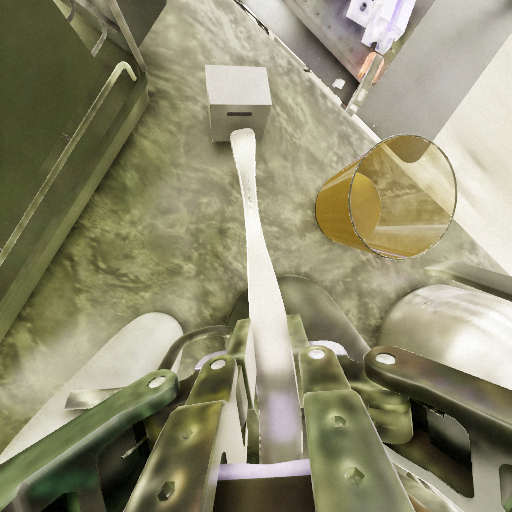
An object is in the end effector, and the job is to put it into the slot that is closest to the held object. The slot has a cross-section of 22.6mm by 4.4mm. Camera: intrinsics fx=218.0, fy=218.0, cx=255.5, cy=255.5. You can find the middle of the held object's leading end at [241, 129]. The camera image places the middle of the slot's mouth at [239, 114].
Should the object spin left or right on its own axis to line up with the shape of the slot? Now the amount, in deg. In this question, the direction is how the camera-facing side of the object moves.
13.8° right
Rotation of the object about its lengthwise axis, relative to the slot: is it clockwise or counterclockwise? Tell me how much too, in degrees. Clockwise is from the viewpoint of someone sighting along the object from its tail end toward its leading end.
13.8° counterclockwise
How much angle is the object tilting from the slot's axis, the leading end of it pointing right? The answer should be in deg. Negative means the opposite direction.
0.4
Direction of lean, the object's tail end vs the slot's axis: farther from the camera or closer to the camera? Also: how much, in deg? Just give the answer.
20.1° closer
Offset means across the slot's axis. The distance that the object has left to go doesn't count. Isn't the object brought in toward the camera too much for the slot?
No
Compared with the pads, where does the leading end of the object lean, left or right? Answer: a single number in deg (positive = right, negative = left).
-1.3
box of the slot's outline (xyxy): [226, 112, 252, 116]
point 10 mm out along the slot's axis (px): [241, 124]
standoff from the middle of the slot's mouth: 13.5 mm
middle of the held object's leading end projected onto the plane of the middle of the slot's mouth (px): [239, 116]
